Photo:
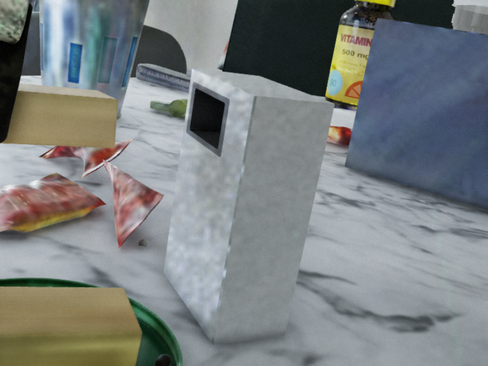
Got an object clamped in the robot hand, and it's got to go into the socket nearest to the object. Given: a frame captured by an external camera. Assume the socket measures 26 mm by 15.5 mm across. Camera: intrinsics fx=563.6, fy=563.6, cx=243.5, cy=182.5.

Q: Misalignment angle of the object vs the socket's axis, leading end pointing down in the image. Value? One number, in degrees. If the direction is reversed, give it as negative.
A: 0

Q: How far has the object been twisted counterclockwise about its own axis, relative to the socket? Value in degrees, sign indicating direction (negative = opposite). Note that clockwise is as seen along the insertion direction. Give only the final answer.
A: 5

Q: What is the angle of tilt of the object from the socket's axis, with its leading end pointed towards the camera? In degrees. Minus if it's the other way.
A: -1

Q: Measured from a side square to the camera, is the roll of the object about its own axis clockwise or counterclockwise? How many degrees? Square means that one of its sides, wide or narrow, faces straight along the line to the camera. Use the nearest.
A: Clockwise, 7°

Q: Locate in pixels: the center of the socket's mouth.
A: [206, 117]

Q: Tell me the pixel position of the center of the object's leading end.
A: [106, 118]

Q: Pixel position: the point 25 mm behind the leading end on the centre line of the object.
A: [20, 112]

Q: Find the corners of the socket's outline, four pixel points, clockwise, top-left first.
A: [195, 87], [225, 103], [217, 149], [189, 129]

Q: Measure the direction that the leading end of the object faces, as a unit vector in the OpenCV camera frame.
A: [0.88, 0.01, 0.48]

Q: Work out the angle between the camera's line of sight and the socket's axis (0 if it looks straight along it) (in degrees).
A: 66°

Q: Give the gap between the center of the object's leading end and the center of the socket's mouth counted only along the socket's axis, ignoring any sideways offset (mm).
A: 34.4 mm

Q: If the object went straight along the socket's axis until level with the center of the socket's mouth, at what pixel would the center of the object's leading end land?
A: [206, 125]

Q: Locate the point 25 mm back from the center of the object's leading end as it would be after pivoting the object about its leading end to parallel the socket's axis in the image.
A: [20, 112]

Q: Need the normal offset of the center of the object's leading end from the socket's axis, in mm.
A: 2.8 mm

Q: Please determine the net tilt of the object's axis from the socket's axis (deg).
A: 1°
